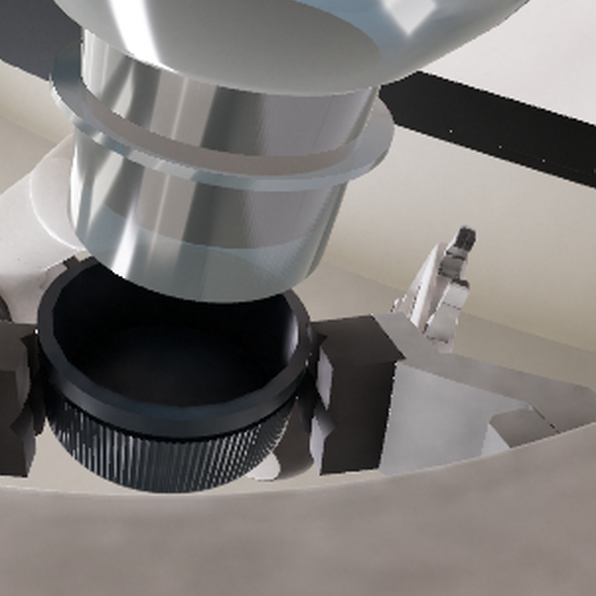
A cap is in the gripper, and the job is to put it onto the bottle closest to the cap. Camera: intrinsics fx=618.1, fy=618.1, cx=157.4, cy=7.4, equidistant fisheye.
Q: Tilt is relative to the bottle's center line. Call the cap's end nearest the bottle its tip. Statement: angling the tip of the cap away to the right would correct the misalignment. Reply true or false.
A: true
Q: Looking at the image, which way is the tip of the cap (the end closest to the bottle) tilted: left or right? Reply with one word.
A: left
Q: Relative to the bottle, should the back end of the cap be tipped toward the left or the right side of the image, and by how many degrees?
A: Toward the left side, 5 degrees
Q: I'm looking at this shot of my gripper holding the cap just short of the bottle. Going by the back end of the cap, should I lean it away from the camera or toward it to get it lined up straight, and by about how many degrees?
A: Away from the camera, 3°
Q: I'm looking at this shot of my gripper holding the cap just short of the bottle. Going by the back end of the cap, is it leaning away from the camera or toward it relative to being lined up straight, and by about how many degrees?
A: Toward the camera, 3°
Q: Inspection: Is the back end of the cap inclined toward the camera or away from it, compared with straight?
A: The back end is inclined 3° toward the camera.
